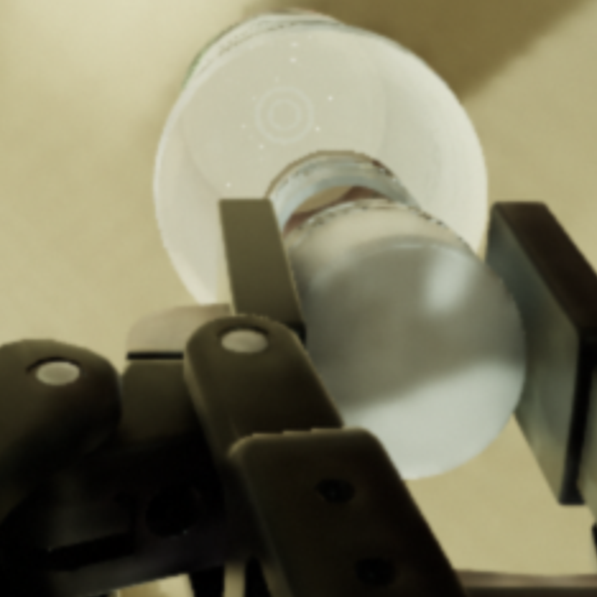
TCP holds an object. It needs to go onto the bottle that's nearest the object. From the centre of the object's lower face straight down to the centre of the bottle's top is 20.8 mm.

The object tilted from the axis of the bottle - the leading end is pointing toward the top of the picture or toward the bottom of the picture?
Down

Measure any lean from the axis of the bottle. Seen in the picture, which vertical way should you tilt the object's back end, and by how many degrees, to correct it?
Down, 3°

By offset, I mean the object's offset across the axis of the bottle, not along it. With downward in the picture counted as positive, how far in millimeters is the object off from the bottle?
+3.9 mm

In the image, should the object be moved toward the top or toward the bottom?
Top
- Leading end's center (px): [371, 316]
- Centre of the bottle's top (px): [348, 255]
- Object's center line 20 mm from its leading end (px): [401, 352]
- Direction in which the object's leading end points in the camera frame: [-0.02, -0.01, 1.00]
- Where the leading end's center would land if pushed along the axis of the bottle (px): [355, 280]
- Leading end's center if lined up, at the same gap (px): [363, 288]
